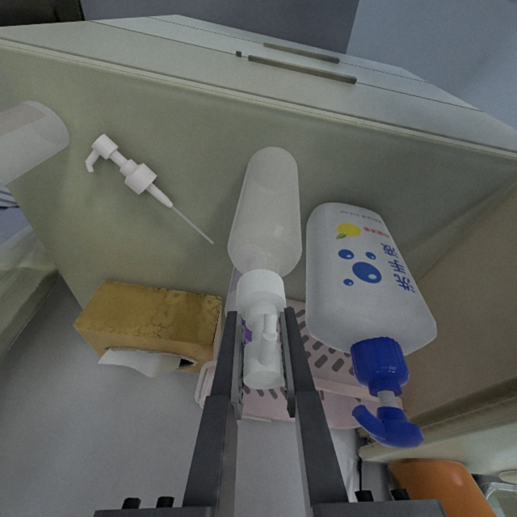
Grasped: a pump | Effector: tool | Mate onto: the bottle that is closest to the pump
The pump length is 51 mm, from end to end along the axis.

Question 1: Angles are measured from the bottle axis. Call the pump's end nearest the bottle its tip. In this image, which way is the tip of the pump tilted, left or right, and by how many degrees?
Left, 5.9 degrees

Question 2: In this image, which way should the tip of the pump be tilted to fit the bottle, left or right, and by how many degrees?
Right, 5.9 degrees

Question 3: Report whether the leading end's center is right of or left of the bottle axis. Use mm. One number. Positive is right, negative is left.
-0.3

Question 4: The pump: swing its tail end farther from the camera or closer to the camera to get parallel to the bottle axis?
farther

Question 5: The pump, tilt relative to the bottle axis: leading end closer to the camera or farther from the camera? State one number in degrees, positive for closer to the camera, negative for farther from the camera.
-8.7

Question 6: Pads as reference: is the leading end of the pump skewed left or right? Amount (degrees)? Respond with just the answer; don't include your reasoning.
left, 0.7 degrees

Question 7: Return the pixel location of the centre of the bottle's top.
[262, 266]

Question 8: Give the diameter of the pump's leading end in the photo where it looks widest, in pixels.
46 px

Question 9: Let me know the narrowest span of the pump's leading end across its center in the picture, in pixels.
34 px

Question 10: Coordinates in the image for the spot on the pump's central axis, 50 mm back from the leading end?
[264, 377]

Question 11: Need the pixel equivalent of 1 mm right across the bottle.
1.7

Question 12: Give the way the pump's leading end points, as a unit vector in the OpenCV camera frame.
[-0.03, -0.60, 0.80]

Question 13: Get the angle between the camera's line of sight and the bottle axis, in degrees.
47.3 degrees

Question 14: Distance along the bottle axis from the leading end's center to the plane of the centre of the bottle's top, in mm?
14.1 mm

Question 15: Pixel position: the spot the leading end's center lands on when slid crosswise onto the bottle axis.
[260, 285]

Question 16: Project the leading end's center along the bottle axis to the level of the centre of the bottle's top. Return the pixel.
[262, 266]

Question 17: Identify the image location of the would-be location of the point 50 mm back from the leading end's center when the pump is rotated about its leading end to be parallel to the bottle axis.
[250, 384]
